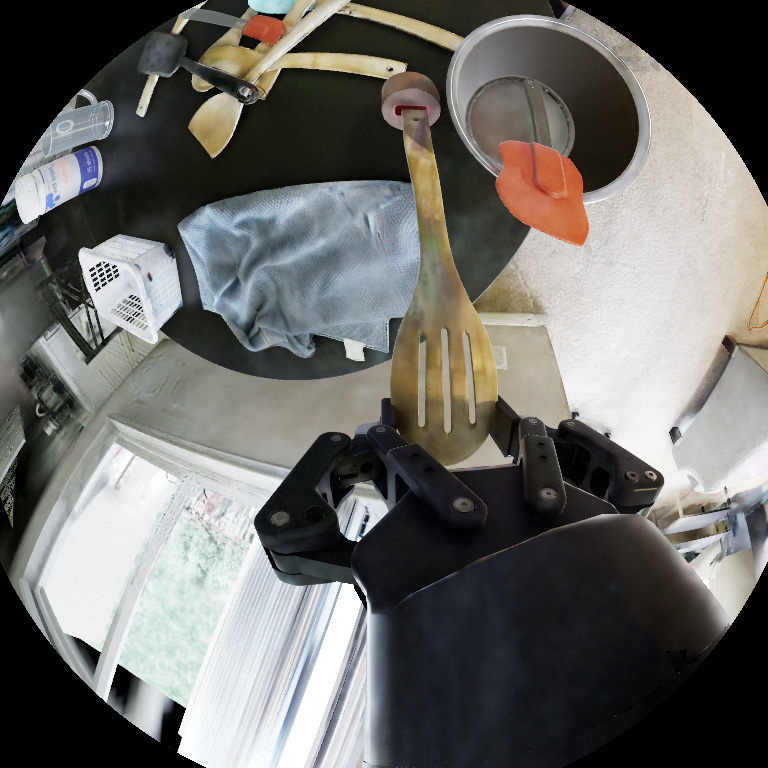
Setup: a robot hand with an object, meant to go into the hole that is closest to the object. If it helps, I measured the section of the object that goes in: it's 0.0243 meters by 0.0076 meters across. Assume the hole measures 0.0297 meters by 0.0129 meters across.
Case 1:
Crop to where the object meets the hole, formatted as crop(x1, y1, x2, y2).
crop(360, 90, 460, 190)
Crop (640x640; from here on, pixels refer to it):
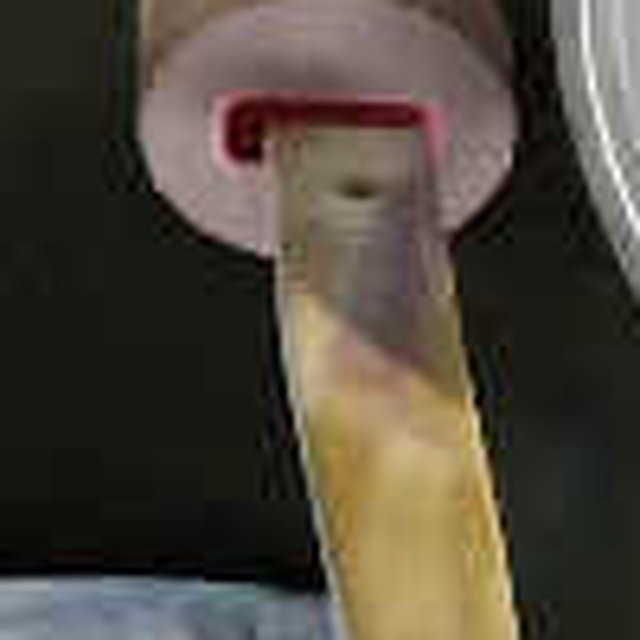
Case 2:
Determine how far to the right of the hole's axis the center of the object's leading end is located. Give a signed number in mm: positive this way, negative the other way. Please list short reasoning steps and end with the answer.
Leading end at (348,138), hole at (328,133)
Gap along the axis ≈ 2.1 mm
Pushed straight in, it lands at (347,131)
Its miss has a component of 19.9 px right
Scale that way ≈ 7.07 px/mm
Offset = 19.9 / 7.07 = 2.8 mm
So: 2.8
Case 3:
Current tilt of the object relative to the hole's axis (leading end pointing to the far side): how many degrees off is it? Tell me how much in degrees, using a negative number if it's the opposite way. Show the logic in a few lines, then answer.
Leading end at (348,138)
50 mm back along its center line: (380,317)
If it were straight, that would be at (371,331)
The difference has a component of 12.9 px to the near side
At about 5.57 px/mm, that's 12.9 / 5.57 = 2.3 mm
Its tail end leans asin(2.3 / 50) = 3° that way, so its leading end points to the far side
So: 3
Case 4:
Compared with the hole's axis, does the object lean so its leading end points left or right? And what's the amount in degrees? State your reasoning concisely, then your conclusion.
Leading end at (348,138)
50 mm back along its center line: (380,317)
If it were straight, that would be at (371,331)
The difference has a component of 10.3 px right
At about 7.97 px/mm, that's 10.3 / 7.97 = 1.3 mm
Its tail end leans asin(1.3 / 50) = 1° that way, so its leading end points left
So: 1° left
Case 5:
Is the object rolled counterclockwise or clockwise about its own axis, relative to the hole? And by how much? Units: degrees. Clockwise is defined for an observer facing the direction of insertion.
0°
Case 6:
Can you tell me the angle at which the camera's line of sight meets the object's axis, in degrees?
30
